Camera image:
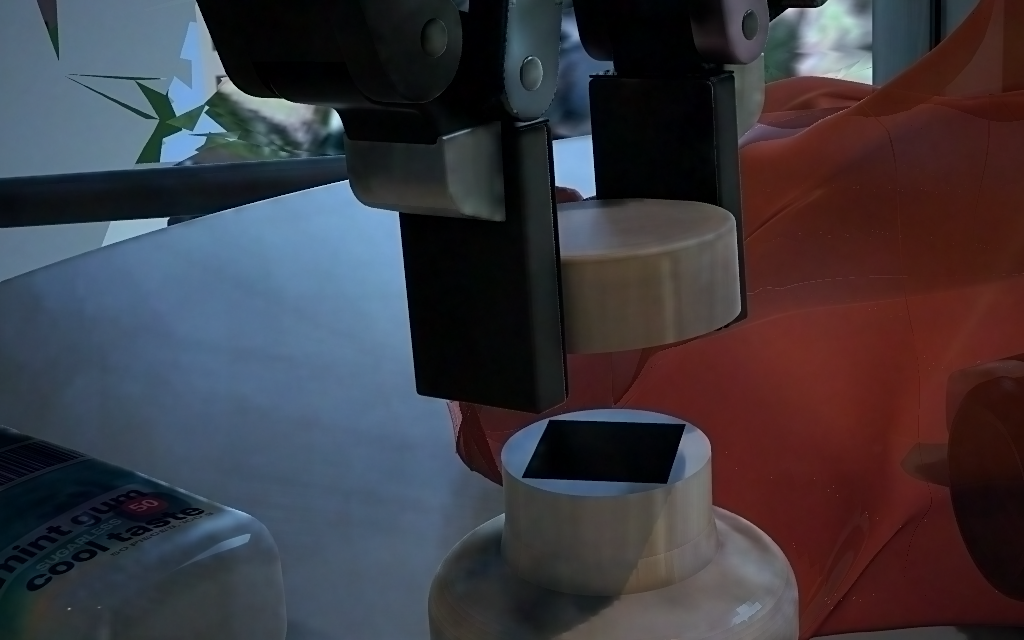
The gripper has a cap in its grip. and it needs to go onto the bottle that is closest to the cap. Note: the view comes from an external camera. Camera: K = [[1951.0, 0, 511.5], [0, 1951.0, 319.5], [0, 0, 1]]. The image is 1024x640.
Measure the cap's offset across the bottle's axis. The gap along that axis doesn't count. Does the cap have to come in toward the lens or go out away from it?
out
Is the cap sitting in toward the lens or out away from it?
in
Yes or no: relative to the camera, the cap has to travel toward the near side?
No
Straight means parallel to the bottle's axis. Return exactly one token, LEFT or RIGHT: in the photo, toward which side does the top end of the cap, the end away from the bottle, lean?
LEFT
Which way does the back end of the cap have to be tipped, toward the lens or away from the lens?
Toward the lens
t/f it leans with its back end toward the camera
false
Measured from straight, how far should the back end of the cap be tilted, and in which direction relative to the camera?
6°, toward the camera
